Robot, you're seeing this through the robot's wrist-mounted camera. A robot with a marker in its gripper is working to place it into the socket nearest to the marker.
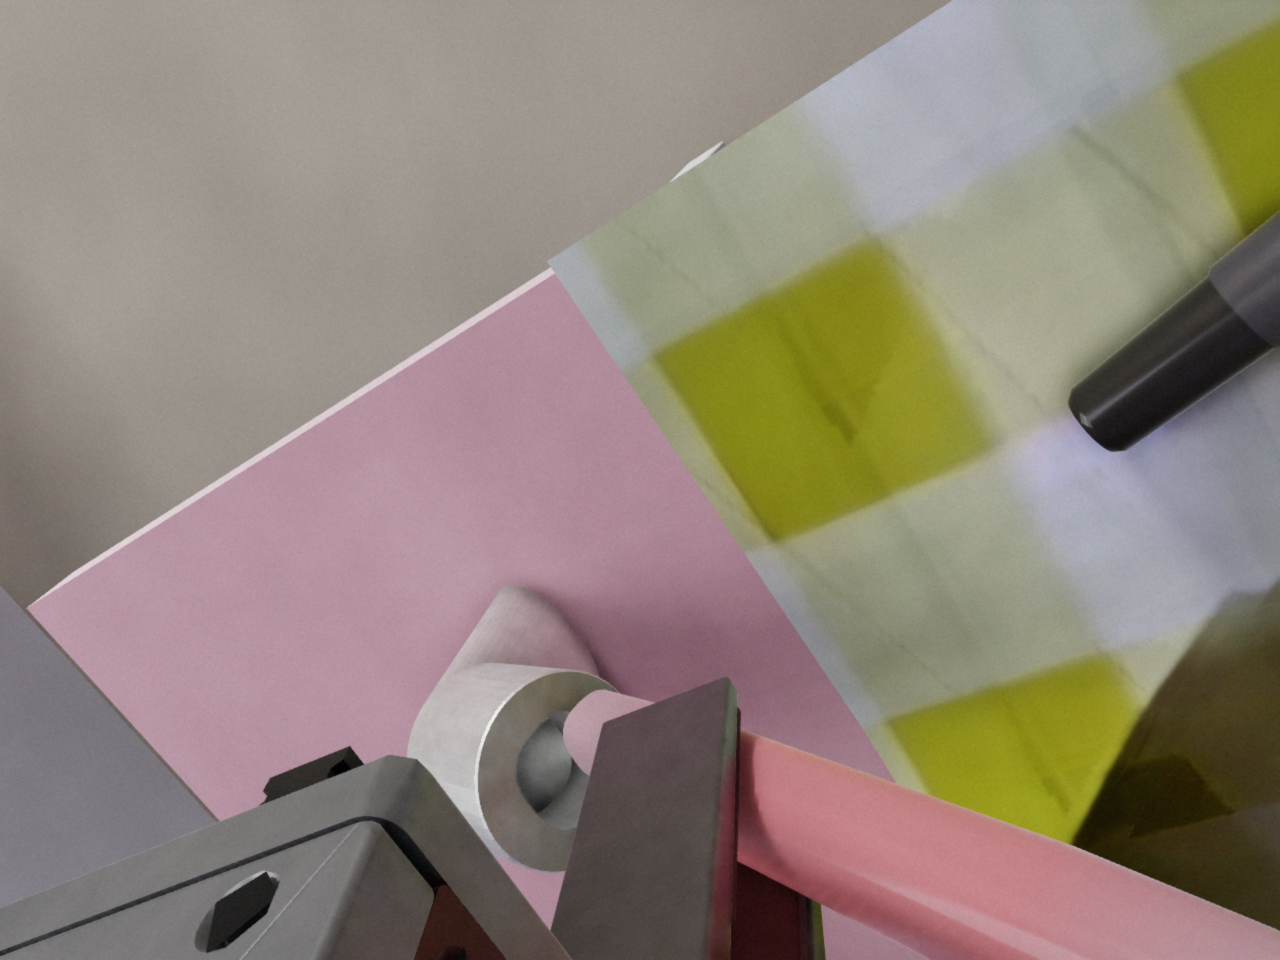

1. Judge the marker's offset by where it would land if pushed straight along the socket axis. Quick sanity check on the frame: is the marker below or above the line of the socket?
Above

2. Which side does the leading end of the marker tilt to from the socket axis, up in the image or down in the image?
up

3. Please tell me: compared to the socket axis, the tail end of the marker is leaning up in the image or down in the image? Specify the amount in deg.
7° down

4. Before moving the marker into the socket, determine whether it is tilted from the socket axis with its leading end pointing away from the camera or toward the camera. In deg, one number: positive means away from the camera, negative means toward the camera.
0

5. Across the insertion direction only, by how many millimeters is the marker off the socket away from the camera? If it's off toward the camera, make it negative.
-6.8 mm

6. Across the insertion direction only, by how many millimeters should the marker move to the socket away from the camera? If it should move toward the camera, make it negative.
+6.8 mm

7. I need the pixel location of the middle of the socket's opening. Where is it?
[565, 770]

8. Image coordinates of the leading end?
[596, 732]

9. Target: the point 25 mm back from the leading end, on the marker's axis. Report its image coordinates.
[673, 765]

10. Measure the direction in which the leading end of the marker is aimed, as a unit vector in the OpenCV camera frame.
[-0.55, -0.03, 0.84]

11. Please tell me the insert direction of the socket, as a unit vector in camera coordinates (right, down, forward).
[-0.57, 0.09, 0.81]

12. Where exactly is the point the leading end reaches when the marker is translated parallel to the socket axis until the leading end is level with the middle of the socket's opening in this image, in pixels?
[545, 723]

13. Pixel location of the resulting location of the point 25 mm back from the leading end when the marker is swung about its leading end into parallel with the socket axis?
[677, 746]
